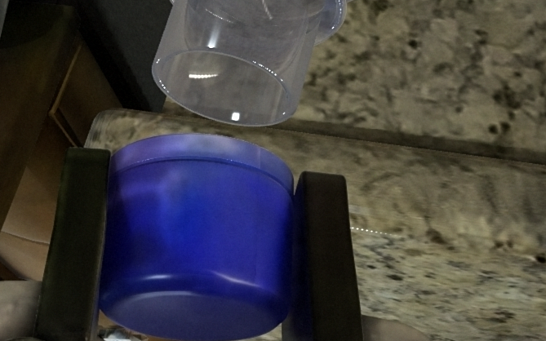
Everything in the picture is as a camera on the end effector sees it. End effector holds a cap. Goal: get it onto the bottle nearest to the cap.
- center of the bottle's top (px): (223, 88)
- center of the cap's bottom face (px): (198, 178)
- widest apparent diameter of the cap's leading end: 190 px
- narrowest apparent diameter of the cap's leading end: 85 px
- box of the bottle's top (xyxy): [152, 45, 297, 126]
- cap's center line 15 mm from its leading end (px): (193, 265)
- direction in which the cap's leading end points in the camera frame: [0.08, -0.88, 0.47]
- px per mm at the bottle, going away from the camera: 2.8
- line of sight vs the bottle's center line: 62 degrees
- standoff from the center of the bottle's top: 16.2 mm
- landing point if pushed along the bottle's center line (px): (224, 94)
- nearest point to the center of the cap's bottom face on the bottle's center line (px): (197, 174)

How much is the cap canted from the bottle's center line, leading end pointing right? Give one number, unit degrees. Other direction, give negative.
-12

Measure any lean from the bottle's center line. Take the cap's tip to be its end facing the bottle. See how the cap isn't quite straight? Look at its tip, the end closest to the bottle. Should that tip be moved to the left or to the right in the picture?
Right

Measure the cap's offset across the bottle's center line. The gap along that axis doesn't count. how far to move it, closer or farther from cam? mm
closer, 1.8 mm

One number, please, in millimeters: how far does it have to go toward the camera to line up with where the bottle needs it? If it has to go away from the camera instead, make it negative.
+1.8 mm

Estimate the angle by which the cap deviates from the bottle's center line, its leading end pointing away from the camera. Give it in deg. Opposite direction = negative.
5
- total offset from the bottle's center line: 1.8 mm
